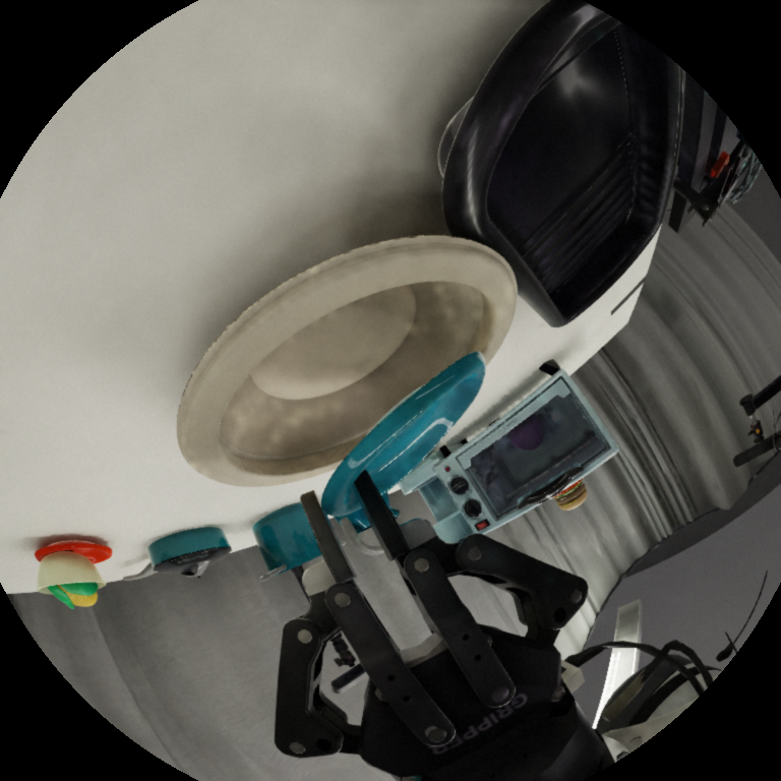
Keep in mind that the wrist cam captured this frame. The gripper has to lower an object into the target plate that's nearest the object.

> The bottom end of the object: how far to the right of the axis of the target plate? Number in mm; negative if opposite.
3
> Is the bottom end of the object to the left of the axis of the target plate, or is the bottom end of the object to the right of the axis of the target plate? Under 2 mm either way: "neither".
right
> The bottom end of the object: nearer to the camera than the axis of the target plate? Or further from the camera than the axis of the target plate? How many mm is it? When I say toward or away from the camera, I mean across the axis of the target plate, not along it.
further, 12 mm
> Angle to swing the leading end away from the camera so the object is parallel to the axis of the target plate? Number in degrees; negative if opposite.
-1
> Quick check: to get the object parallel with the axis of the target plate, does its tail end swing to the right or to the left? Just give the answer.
left
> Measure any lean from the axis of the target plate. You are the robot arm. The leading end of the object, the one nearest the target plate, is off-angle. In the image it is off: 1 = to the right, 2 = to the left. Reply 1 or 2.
2
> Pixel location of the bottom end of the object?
[398, 428]
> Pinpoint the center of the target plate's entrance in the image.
[376, 403]
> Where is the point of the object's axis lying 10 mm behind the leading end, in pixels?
[413, 444]
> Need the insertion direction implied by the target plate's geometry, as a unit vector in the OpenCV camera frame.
[-0.49, -0.79, 0.37]
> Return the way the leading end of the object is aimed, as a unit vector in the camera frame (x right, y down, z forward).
[-0.67, -0.64, 0.37]
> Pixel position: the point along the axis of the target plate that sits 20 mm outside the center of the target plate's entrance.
[399, 442]
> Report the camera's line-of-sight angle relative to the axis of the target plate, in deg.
69°
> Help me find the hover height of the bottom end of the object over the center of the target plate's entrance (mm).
11 mm
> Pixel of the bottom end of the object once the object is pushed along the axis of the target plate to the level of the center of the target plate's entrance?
[386, 408]
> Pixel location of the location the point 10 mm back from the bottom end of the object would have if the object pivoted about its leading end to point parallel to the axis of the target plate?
[409, 447]
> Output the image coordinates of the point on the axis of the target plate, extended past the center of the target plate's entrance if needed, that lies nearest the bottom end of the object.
[388, 425]
